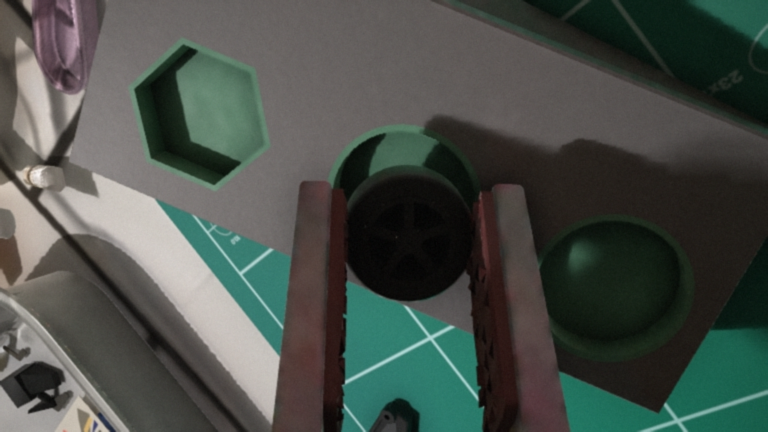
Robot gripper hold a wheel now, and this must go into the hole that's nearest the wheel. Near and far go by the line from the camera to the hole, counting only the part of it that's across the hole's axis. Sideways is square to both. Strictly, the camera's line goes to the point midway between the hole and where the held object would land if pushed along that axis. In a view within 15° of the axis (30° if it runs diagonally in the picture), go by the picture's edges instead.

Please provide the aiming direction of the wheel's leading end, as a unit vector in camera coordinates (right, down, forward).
[-0.03, -0.25, 0.97]
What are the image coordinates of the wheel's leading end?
x=405, y=225
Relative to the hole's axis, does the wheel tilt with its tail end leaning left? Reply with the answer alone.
no
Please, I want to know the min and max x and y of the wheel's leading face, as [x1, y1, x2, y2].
[343, 164, 467, 284]
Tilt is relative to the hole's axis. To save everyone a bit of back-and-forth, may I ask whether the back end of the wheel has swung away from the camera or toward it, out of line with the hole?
Toward
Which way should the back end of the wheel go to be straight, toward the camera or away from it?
Away from the camera, by 7°.
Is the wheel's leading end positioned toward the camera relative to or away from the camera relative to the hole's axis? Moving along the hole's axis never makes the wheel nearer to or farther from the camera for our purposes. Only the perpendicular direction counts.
away
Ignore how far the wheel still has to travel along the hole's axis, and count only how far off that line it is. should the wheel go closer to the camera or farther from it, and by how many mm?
closer to the camera, 2 mm
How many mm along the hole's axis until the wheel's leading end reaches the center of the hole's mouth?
5 mm
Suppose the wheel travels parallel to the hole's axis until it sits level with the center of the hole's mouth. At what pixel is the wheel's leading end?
x=408, y=218
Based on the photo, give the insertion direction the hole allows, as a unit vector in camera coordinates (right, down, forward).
[0.16, -0.30, 0.94]
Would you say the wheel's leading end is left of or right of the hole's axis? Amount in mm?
right, 2 mm
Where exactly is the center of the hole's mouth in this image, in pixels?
x=402, y=202
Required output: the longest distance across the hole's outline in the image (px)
145 px
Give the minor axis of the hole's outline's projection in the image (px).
137 px
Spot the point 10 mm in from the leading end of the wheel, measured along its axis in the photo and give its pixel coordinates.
x=408, y=239
